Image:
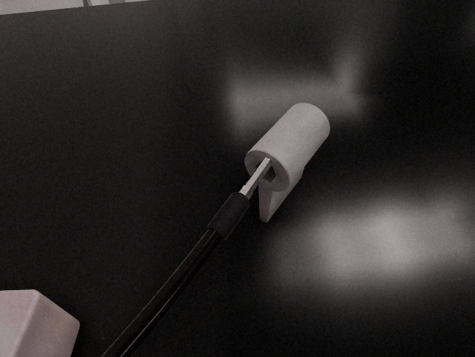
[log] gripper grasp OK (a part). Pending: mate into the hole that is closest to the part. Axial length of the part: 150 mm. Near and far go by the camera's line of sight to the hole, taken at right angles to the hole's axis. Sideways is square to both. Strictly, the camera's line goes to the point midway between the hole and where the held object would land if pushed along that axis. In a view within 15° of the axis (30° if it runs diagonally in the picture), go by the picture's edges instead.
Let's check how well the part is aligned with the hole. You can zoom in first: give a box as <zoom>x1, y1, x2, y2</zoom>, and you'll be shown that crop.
<zoom>190, 120, 310, 240</zoom>
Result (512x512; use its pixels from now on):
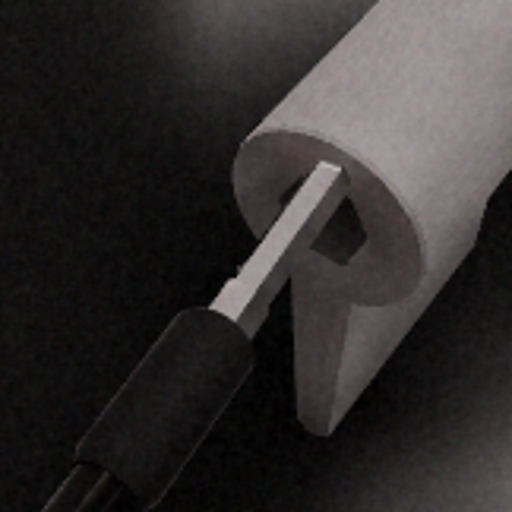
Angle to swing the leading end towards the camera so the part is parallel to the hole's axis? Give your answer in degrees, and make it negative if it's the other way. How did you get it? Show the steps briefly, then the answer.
If it were straight, the part would be seen about 53° from end-on
It's seen about 50° from end-on
Its rear end leans 53 - 50 = 3° towards the camera, so its leading end points away from the camera
=> +3
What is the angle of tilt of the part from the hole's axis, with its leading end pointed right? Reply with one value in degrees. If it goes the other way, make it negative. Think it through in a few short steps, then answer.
Leading end at (336, 171)
30 mm back along its center line: (146, 425)
If it were straight, that would be at (120, 414)
The difference has a component of 26.5 px right
At about 13.6 px/mm, that's 26.5 / 13.6 = 1.9 mm
Its rear end leans asin(1.9 / 30) = 4° that way, so its leading end points left
=> -4
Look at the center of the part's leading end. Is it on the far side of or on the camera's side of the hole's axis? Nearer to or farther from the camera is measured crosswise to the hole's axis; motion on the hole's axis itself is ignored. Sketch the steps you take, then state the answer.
Leading end at (336, 171), hole at (323, 221)
Gap along the axis ≈ 0.5 mm
Pushed straight in, it lands at (339, 168)
Its miss has a component of 50.1 px towards the camera
Scale that way ≈ 6.73 px/mm
Offset = 50.1 / 6.73 = 7.4 mm
=> camera's side
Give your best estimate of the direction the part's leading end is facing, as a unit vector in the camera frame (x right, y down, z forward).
[0.52, -0.65, 0.55]
